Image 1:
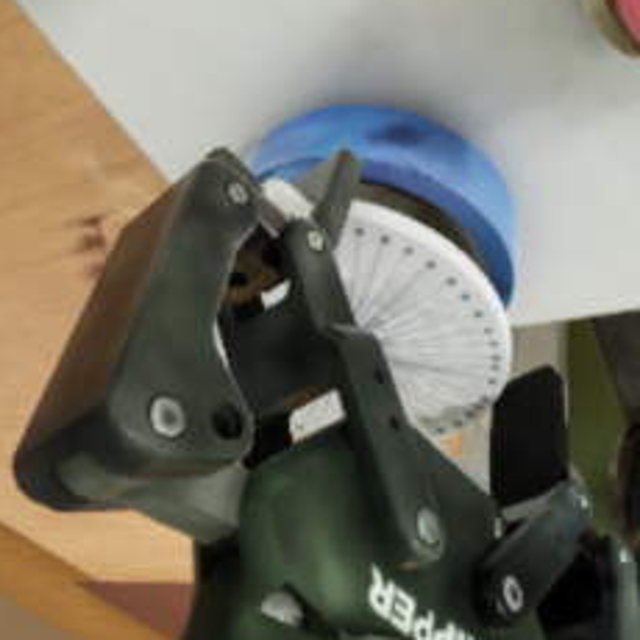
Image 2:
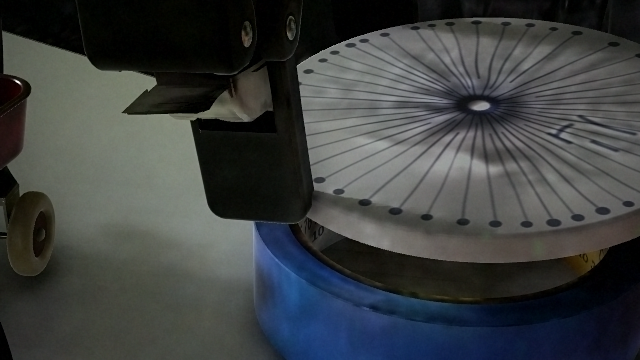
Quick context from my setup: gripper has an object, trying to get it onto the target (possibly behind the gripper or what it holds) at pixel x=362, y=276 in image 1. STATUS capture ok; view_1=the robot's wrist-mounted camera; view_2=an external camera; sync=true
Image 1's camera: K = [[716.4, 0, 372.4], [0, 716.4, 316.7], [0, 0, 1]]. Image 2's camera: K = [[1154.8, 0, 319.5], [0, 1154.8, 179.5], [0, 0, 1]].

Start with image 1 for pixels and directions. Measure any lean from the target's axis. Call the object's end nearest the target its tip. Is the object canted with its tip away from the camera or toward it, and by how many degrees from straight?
Tip away from the camera, 5.6°
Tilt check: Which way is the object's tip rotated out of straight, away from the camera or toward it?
The tip is rotated 5.6° away from the camera.
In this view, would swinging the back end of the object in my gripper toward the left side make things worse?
Yes
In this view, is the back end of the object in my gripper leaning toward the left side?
Yes
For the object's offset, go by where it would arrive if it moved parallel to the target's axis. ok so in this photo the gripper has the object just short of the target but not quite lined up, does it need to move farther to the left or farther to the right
farther to the right
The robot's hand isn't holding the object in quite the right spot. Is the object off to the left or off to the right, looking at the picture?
It's off to the left.
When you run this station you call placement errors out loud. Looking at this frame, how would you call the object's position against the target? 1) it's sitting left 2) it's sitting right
1
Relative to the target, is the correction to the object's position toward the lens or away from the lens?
Toward the lens
